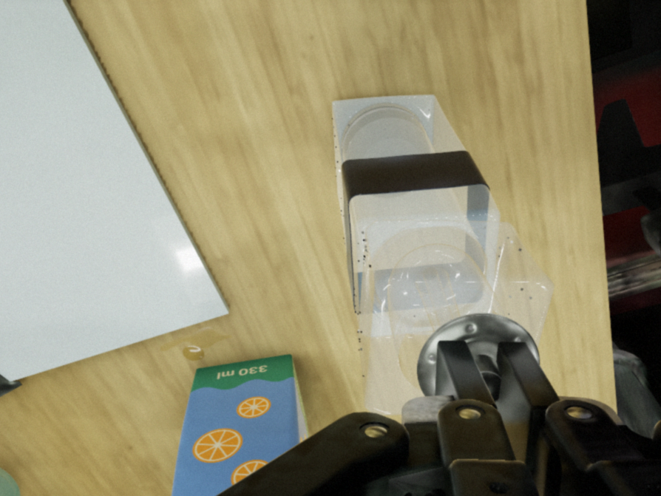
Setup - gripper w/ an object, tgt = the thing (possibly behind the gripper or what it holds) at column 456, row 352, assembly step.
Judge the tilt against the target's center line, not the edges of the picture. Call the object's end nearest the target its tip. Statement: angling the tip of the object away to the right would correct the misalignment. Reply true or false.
false
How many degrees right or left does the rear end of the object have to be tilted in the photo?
2° right.
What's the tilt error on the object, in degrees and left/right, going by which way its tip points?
2° right
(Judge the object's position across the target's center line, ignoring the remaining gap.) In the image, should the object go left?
Yes
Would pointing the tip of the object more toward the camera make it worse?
No
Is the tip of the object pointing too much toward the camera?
No
